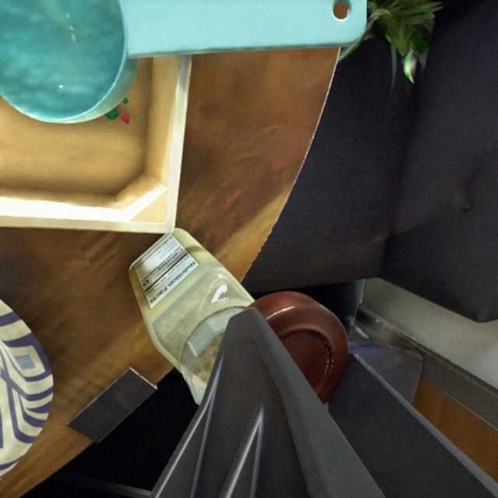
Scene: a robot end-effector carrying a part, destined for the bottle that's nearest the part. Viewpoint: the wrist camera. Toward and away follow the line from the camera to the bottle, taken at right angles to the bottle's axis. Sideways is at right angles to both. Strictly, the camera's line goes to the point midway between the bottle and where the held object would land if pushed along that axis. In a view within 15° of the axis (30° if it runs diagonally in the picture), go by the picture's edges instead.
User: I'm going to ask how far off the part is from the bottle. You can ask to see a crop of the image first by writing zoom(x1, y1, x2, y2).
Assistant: zoom(80, 180, 360, 460)
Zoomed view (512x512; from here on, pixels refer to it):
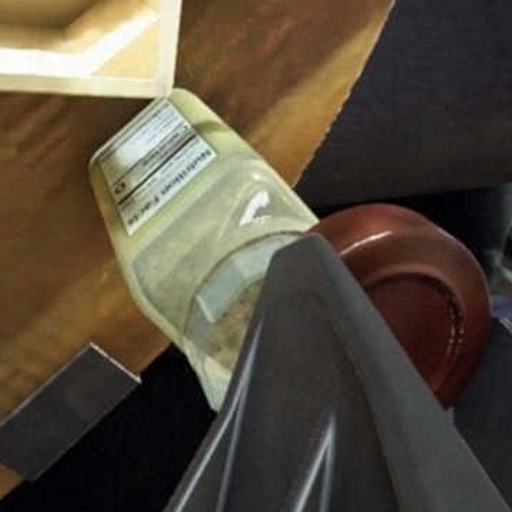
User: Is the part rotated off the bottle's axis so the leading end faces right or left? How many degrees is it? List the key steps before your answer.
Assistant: Leading end at (359, 313)
10 mm back along its center line: (385, 341)
If it were straight, that would be at (386, 344)
The difference has a component of 0.2 px left
At about 5.64 px/mm, that's 0.2 / 5.64 = 0.0 mm
Its back end leans asin(0.0 / 10) = 0° that way
Answer: 0 deg
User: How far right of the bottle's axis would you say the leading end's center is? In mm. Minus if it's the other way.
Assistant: 13.6
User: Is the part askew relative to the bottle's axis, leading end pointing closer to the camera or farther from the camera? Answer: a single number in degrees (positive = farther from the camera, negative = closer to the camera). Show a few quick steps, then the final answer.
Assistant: If it were straight, the part would be seen about 45° from end-on
It's seen about 41° from end-on
Its back end leans 45 - 41 = 4° closer to the camera, so its leading end points farther from the camera
Answer: 4
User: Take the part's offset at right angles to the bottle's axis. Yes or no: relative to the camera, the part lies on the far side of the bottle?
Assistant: No
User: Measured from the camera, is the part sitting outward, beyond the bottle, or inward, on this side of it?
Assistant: Inward
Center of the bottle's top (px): (293, 343)
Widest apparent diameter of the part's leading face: 235 px
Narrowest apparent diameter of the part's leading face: 181 px
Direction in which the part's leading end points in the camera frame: [-0.39, -0.24, 0.89]
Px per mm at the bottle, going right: 5.2
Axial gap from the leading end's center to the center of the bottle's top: 6.6 mm
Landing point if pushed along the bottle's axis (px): (343, 295)
